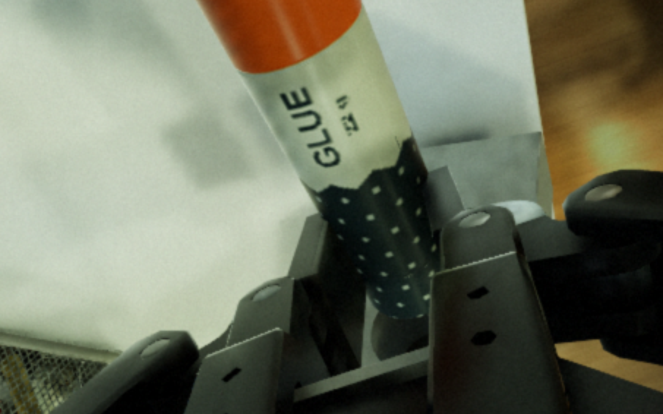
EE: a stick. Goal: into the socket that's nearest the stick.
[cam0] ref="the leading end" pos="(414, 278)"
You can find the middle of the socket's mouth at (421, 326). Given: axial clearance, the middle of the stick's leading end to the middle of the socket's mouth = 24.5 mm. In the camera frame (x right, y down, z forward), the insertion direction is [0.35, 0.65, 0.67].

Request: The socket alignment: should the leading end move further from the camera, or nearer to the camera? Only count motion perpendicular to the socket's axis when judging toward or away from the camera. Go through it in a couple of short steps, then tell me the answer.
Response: Leading end at (414, 278), socket at (421, 326)
Gap along the axis ≈ 24.5 mm
Pushed straight in, it lands at (440, 331)
Its miss has a component of 12.8 px nearer to the camera
Scale that way ≈ 2.76 px/mm
Offset = 12.8 / 2.76 = 4.6 mm
Final answer: further
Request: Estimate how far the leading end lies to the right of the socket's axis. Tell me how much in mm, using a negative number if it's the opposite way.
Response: 4.2
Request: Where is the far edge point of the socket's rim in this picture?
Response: (403, 289)
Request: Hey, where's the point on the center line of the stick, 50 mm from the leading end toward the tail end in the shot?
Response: (340, 129)
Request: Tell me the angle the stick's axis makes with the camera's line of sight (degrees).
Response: 43°
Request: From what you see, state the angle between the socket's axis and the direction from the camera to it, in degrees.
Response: 39°
